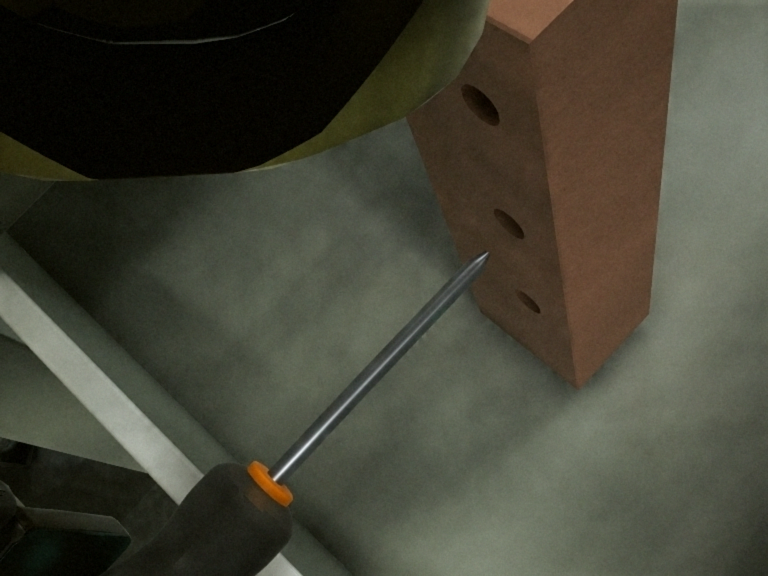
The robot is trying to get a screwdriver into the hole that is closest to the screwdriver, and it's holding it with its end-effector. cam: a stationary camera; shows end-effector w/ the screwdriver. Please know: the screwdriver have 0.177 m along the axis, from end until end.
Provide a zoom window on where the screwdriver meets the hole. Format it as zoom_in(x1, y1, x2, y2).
zoom_in(410, 170, 570, 330)
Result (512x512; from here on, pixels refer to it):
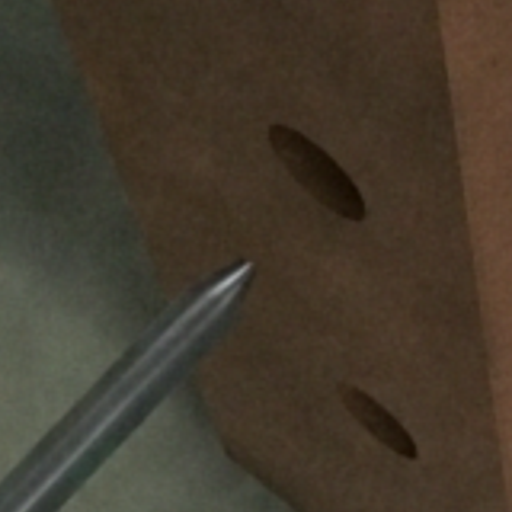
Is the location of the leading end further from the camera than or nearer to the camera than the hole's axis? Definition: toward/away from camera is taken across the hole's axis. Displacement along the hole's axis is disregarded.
further
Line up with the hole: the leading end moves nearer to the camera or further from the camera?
nearer
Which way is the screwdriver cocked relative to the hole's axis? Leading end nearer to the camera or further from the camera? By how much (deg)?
0.4° nearer
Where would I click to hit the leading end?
(249, 265)
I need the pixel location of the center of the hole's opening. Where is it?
(316, 173)
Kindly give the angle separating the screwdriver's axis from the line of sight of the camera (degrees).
75.3
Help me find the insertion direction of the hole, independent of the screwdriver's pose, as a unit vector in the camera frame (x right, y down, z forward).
[0.70, -0.70, 0.14]
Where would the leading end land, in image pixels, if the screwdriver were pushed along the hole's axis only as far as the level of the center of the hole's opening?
(320, 192)
